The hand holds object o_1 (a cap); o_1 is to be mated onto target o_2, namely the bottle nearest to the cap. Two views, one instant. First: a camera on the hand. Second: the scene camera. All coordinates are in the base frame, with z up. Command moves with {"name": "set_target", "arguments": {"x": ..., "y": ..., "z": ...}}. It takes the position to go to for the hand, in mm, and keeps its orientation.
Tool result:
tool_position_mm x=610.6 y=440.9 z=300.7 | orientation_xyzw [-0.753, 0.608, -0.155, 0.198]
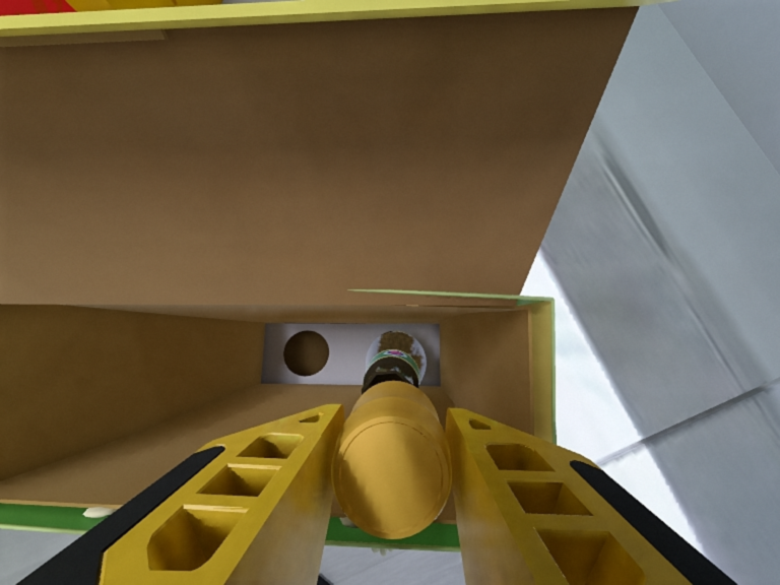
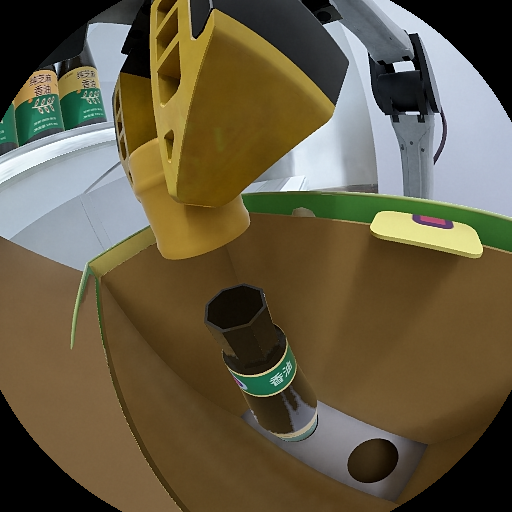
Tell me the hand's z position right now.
300.7 mm

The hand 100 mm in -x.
{"name": "set_target", "arguments": {"x": 510.6, "y": 440.9, "z": 300.7}}
